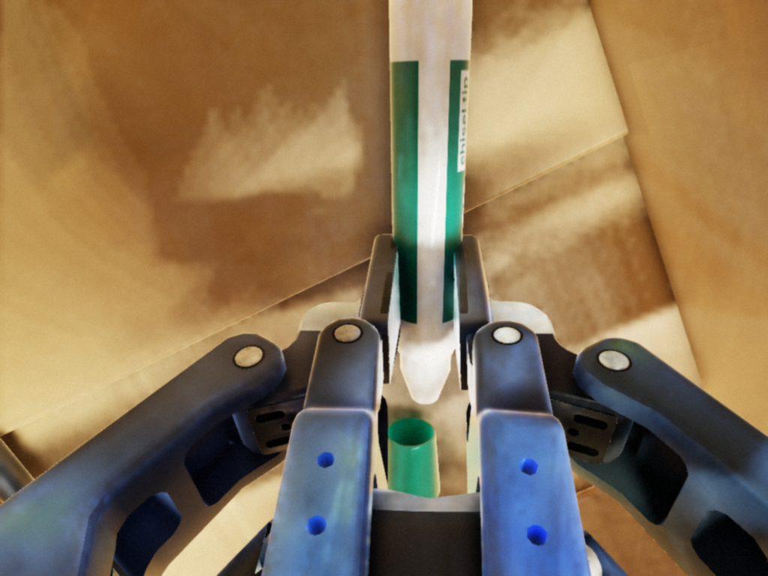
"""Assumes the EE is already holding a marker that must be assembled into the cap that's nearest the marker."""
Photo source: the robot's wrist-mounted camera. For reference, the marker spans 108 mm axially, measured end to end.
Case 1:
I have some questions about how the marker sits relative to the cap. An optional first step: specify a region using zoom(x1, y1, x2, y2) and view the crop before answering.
zoom(240, 210, 550, 520)
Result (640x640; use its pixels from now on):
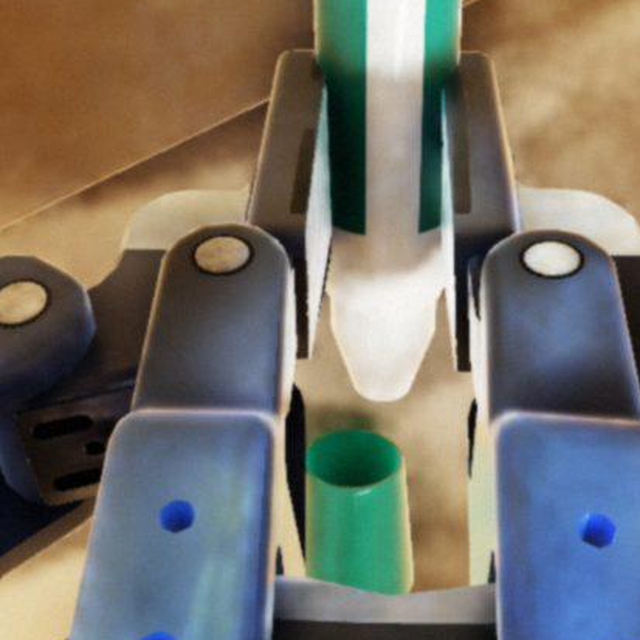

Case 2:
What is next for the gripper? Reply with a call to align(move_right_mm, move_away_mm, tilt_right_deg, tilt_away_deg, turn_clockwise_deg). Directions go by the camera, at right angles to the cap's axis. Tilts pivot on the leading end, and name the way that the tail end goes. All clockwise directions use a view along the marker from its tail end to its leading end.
align(-4.7, 7.9, -1, 4, 0)

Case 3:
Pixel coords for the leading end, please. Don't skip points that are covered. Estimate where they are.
[381, 384]

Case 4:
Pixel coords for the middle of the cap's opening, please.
[352, 457]

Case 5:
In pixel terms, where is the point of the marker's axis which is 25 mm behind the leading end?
[384, 228]

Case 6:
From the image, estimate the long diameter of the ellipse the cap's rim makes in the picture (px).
94 px

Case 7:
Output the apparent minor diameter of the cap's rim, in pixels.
56 px

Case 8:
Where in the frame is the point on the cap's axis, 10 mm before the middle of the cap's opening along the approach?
[350, 402]

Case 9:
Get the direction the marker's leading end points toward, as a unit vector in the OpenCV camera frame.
[0.02, 0.92, 0.39]

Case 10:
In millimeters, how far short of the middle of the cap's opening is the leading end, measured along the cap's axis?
18.1 mm

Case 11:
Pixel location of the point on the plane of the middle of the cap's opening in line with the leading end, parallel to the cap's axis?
[383, 489]

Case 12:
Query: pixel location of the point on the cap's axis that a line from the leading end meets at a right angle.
[349, 356]
